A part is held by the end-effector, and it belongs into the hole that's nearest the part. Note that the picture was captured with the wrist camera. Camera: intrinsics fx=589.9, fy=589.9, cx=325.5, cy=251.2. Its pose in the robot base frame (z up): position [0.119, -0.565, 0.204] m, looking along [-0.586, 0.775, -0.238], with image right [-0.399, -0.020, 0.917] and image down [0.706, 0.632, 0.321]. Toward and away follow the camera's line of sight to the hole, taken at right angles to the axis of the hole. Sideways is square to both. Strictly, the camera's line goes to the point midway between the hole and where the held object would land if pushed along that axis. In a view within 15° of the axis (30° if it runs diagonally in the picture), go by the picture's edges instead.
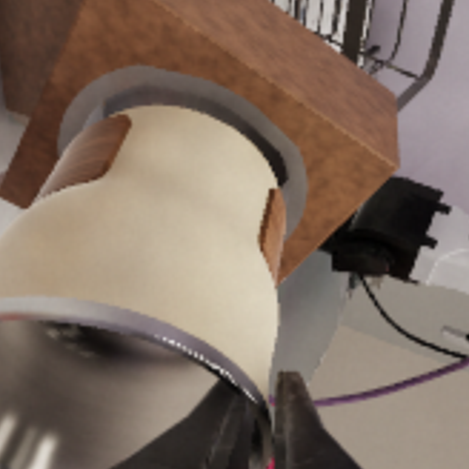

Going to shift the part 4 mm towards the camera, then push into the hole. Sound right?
No. That move goes the wrong way. Move the part 4 mm away from the camera. Then push it straight in.
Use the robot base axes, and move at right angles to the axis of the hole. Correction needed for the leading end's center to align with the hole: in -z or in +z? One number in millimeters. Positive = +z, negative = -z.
-2
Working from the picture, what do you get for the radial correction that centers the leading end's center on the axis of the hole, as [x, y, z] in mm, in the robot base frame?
[1.1, 3.6, -1.7]
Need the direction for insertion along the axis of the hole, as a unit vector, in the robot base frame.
[-0.93, 0.14, -0.34]
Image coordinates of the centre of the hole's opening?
(184, 180)
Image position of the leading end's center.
(180, 193)
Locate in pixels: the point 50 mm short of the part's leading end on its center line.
(136, 312)
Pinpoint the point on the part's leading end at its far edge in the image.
(154, 257)
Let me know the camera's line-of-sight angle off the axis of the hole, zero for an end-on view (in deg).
39°
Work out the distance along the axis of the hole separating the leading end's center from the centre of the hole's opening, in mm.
12 mm
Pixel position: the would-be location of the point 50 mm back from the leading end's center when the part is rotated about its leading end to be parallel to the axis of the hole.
(133, 311)
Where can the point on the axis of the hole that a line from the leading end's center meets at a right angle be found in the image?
(176, 202)
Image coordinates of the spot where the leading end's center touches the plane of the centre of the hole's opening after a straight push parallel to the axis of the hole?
(188, 172)
